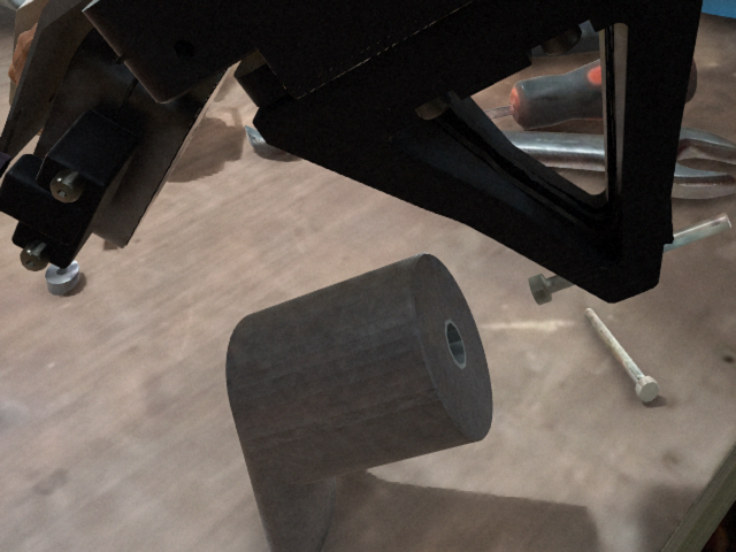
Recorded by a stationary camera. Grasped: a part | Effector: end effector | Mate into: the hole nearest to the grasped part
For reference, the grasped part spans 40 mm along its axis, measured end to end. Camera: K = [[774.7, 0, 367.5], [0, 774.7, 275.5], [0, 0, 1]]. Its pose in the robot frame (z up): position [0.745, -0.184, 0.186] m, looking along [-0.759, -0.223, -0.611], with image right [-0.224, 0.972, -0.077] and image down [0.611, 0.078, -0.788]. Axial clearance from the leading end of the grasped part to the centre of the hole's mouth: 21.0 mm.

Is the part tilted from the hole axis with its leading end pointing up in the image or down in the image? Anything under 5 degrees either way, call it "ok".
ok

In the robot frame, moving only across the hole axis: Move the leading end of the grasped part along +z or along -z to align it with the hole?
-z

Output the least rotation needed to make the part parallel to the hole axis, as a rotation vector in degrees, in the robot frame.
[-2, 0, -1]

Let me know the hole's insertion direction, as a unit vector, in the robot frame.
[0.10, -0.91, -0.40]

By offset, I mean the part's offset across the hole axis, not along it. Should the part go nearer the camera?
No

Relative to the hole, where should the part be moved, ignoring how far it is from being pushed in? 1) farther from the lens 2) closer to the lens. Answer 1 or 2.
1

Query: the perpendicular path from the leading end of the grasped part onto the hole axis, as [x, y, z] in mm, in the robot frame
[1.2, 2.7, -5.8]
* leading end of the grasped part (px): (533, 291)
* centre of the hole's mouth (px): (455, 343)
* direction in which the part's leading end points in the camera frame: [-0.86, 0.35, 0.37]
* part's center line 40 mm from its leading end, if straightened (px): (730, 229)
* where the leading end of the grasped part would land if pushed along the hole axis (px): (444, 320)
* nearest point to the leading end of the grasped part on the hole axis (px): (544, 316)
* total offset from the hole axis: 0.65 cm
